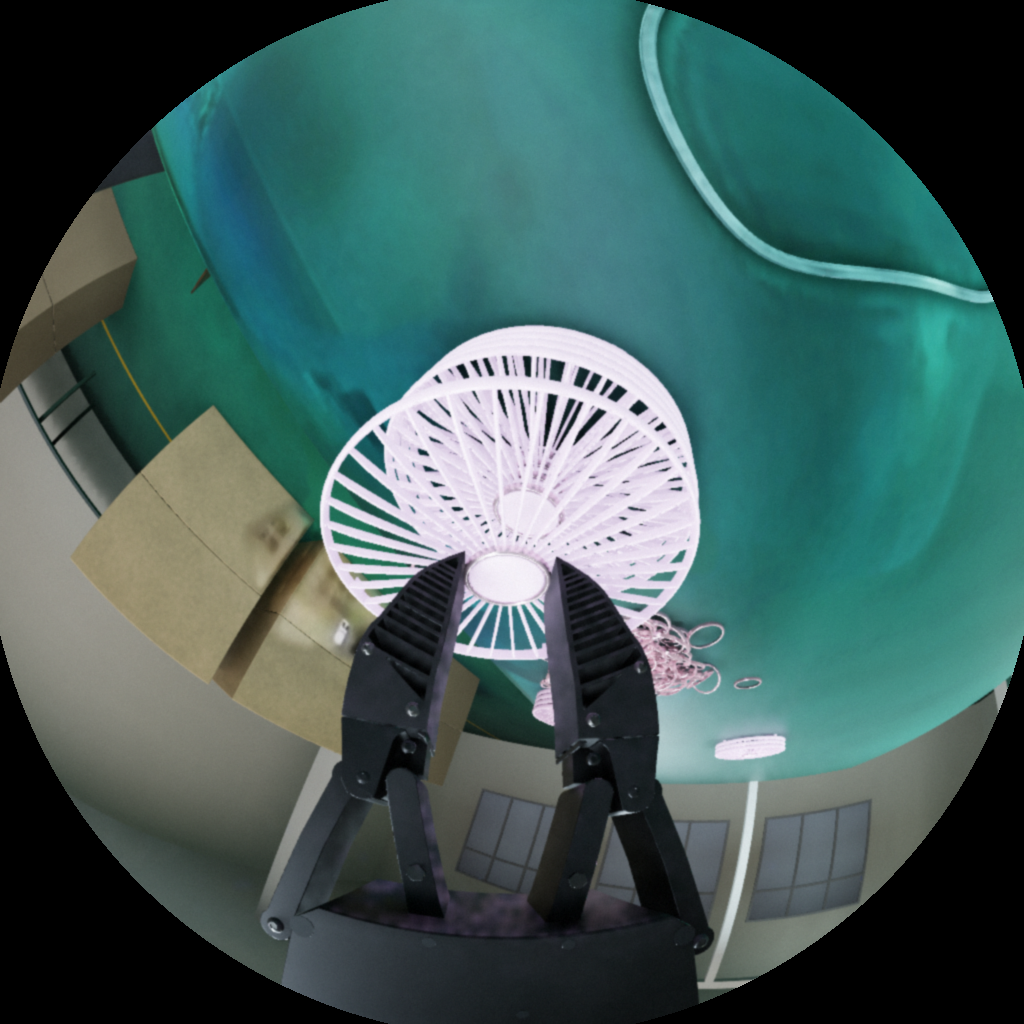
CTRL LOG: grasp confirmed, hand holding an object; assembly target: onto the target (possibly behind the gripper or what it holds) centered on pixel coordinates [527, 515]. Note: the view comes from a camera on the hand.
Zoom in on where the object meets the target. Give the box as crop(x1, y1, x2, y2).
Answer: crop(250, 290, 740, 780)
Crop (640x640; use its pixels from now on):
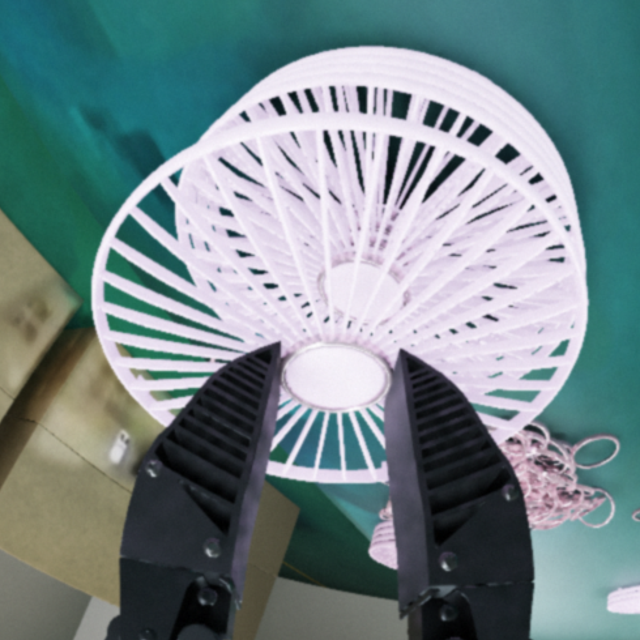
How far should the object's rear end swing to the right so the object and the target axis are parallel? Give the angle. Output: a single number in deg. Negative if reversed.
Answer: -12
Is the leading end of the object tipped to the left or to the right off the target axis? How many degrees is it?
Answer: 12 degrees left
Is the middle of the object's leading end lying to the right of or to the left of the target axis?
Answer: left
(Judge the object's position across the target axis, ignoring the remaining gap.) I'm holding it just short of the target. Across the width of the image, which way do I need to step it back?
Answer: To the right.
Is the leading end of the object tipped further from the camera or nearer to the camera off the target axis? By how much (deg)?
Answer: 8 degrees further
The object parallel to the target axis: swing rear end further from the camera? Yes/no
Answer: yes
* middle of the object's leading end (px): (337, 348)
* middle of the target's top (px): (362, 294)
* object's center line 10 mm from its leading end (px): (335, 375)
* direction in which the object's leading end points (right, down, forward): [0.03, -0.65, 0.76]
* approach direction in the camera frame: [0.26, -0.70, 0.67]
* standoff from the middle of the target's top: 24 mm
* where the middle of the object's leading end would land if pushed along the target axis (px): (357, 289)
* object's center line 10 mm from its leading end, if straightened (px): (327, 376)
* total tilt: 15 degrees
